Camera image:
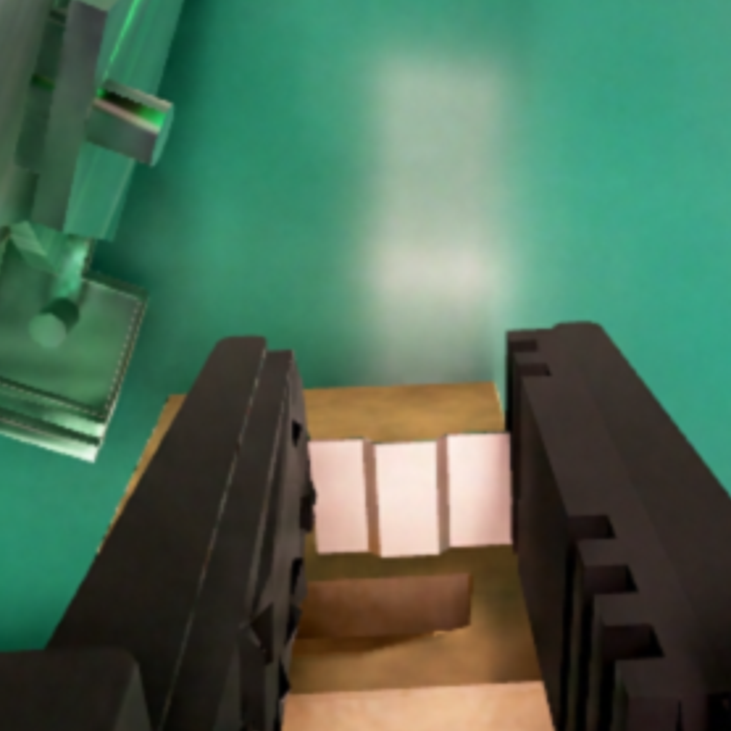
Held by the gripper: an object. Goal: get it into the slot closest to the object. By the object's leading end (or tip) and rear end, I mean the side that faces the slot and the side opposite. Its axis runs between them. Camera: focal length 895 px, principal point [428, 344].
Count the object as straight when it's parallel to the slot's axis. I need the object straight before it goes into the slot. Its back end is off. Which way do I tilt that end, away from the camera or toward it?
Toward the camera.

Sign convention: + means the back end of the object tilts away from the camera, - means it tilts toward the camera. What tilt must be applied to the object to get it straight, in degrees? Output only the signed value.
-2

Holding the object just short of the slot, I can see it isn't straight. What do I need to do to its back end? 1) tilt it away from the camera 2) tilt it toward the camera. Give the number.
2

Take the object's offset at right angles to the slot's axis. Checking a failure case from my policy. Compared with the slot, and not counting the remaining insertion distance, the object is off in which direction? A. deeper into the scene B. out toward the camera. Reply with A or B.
A

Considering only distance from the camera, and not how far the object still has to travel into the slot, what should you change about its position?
Move it closer to the camera

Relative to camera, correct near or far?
Near

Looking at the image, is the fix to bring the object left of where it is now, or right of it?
The fix is to bring it left.

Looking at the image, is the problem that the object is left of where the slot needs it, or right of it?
It's right of it.
